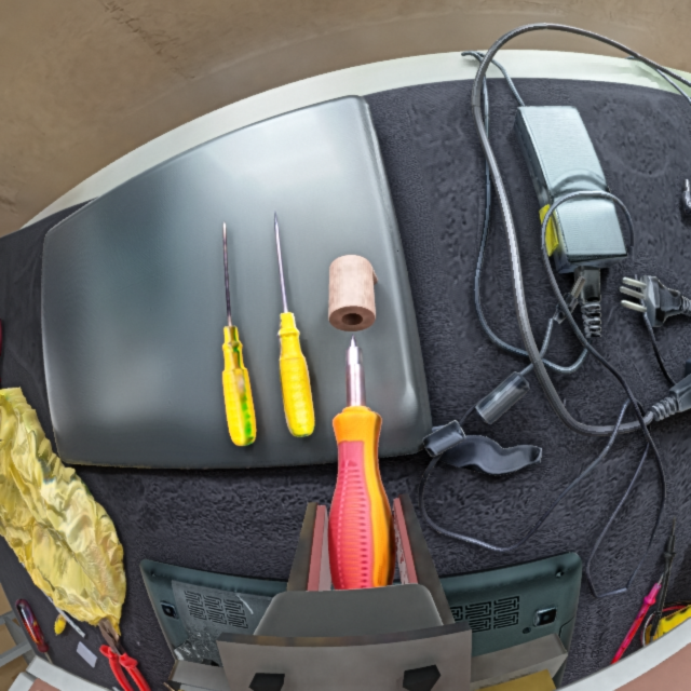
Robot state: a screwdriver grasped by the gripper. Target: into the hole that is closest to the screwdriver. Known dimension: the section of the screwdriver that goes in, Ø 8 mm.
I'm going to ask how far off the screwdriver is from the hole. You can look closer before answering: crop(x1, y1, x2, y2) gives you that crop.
crop(300, 280, 430, 410)
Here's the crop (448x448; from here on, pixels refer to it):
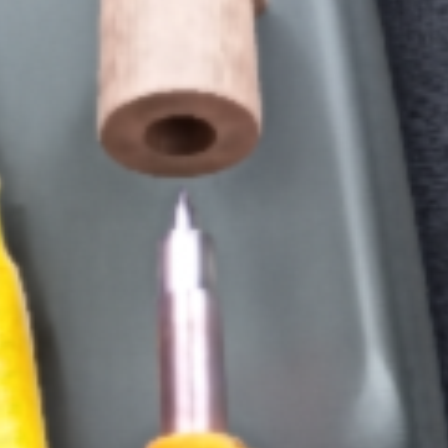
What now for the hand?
Move the screwdriver 3.8 mm towards the camera. Then guide it straight in.
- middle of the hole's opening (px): [180, 136]
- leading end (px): [183, 188]
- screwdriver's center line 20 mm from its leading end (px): [190, 330]
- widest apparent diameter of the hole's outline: 74 px
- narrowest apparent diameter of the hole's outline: 41 px
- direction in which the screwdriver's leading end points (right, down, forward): [-0.03, -0.88, 0.48]
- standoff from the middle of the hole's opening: 5.5 mm
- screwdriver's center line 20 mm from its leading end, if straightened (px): [187, 329]
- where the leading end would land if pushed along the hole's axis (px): [182, 152]
